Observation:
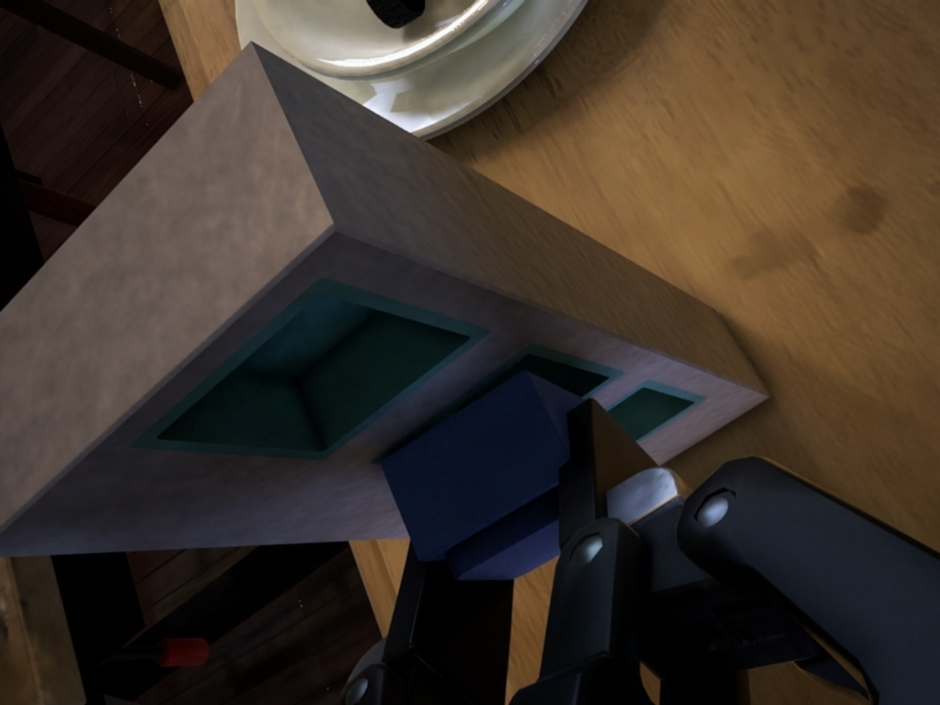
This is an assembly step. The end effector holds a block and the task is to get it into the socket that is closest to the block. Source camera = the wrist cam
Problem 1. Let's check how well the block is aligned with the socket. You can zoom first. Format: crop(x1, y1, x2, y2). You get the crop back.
crop(300, 245, 760, 705)
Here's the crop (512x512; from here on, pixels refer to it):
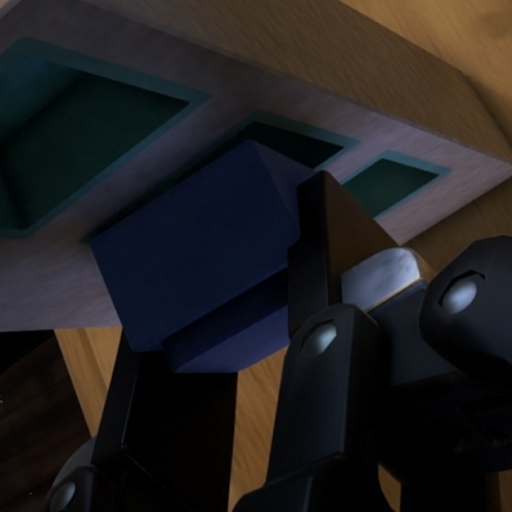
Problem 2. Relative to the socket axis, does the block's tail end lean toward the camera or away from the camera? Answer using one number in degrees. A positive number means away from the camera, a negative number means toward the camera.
0
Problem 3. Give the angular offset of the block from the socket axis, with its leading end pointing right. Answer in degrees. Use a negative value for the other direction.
1
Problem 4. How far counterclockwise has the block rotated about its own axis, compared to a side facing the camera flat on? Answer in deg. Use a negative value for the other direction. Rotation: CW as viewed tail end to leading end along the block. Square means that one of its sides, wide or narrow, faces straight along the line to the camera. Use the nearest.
20
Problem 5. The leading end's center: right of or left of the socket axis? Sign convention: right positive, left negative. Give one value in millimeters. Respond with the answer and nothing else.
-3.5
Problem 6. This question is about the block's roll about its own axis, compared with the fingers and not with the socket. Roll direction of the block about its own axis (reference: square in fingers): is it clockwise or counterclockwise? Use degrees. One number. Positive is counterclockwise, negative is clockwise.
-6
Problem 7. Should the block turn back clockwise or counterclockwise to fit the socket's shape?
counterclockwise
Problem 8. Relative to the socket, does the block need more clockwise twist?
No.
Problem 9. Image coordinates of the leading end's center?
[210, 205]
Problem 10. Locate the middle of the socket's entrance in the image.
[226, 189]
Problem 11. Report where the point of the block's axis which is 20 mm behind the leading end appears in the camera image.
[261, 313]
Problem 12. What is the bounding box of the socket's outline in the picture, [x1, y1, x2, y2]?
[96, 120, 345, 243]
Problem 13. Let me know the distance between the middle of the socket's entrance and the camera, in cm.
16.7 cm
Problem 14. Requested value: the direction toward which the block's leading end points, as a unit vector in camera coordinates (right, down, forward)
[-0.39, -0.82, 0.41]
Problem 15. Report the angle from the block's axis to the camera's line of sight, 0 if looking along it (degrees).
71 degrees
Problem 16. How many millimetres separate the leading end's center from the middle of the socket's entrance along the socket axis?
1.4 mm
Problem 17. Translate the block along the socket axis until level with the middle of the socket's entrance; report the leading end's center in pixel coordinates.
[207, 198]
